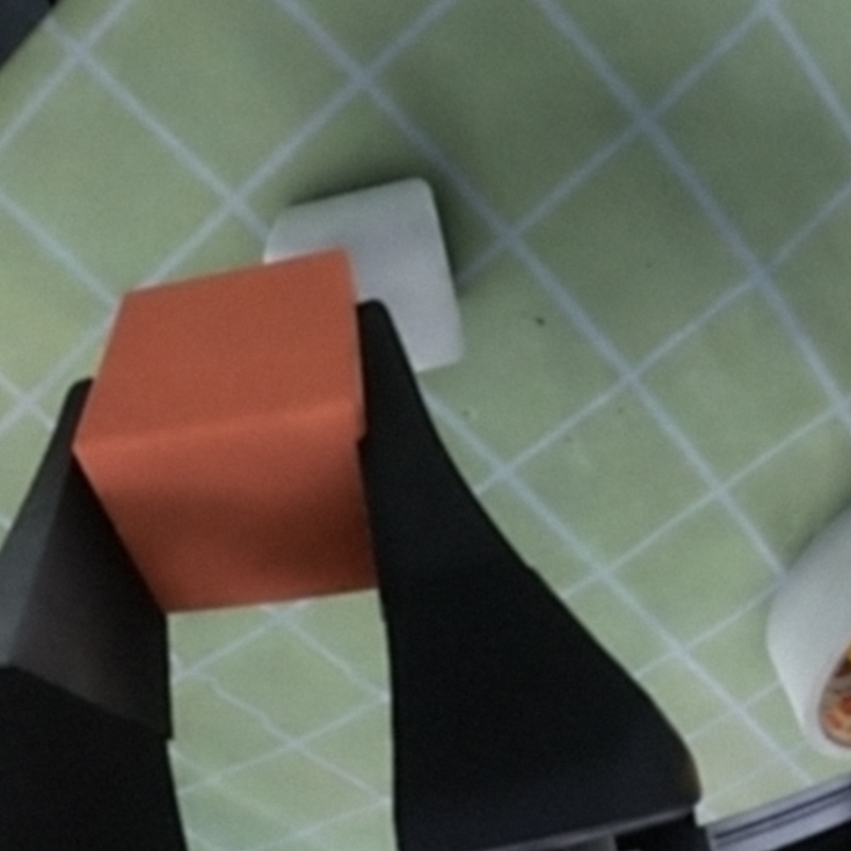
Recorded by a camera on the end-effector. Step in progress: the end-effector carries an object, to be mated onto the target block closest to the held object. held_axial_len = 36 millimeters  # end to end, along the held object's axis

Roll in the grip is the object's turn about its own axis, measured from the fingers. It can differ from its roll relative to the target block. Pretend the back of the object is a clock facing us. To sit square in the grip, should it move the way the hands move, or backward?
It should move backward, 6°.
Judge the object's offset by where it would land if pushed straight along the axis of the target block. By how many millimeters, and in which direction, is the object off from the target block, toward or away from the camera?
1.3 mm toward the camera
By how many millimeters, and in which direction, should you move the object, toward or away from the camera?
1.3 mm away from the camera
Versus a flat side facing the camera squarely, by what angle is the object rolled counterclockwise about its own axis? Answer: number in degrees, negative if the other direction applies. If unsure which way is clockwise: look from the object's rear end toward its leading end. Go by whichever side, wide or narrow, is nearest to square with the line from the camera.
18
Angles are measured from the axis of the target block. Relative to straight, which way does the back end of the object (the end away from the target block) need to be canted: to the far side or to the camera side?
Camera side
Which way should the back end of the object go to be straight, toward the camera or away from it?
Toward the camera, by 9°.
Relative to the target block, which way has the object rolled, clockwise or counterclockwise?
clockwise
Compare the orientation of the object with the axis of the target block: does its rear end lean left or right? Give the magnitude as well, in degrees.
6° right
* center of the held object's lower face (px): (261, 359)
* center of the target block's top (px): (365, 310)
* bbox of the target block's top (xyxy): [262, 215, 463, 395]
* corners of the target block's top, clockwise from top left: (262, 253), (432, 215), (463, 363), (303, 395)
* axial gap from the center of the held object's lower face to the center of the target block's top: 28.4 mm
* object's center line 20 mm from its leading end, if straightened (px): (243, 424)
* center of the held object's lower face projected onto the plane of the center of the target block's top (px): (280, 291)
